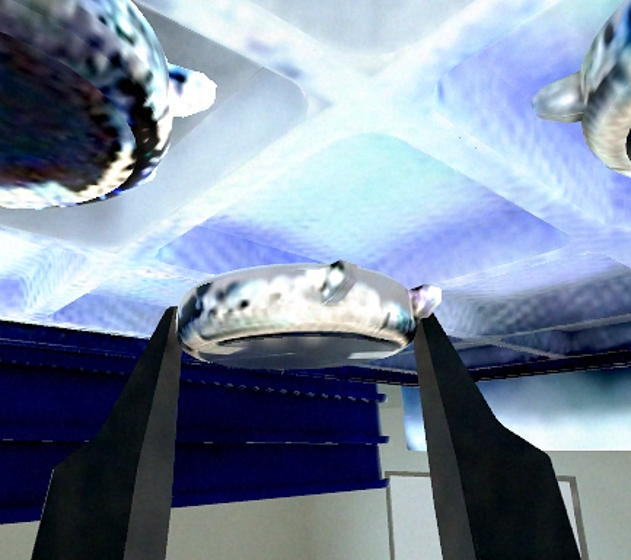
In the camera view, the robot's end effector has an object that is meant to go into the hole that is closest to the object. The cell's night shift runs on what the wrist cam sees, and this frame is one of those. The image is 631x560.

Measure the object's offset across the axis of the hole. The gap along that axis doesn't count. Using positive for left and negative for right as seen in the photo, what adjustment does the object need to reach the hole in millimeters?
-12.1 mm

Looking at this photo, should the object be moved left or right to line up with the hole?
It should be moved right.

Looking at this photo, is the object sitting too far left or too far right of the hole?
It's sitting too far left.

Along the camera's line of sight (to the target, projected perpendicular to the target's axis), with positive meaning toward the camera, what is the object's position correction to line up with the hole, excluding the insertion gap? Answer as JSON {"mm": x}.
{"mm": 4.1}

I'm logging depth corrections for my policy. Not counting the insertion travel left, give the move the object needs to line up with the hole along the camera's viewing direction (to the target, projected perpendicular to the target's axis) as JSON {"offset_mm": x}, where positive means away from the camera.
{"offset_mm": -4.1}
